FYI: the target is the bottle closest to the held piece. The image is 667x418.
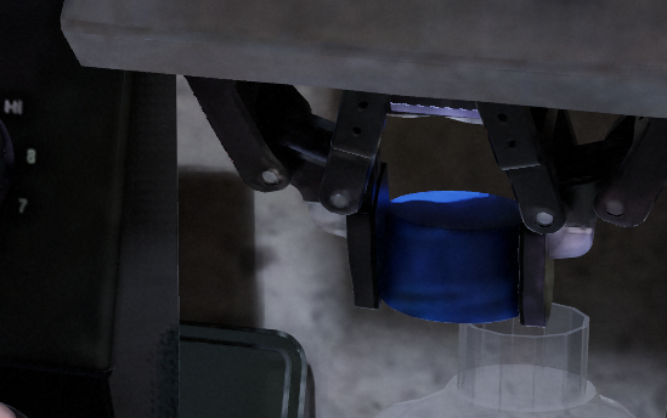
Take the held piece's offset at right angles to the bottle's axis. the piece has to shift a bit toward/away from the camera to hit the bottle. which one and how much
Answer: away, 4.5 mm

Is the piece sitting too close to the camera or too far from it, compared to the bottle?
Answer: Too close

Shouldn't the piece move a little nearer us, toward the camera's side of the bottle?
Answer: No

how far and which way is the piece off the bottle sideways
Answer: 18.8 mm left

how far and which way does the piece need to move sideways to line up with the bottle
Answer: 18.8 mm right

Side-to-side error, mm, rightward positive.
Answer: -18.8 mm
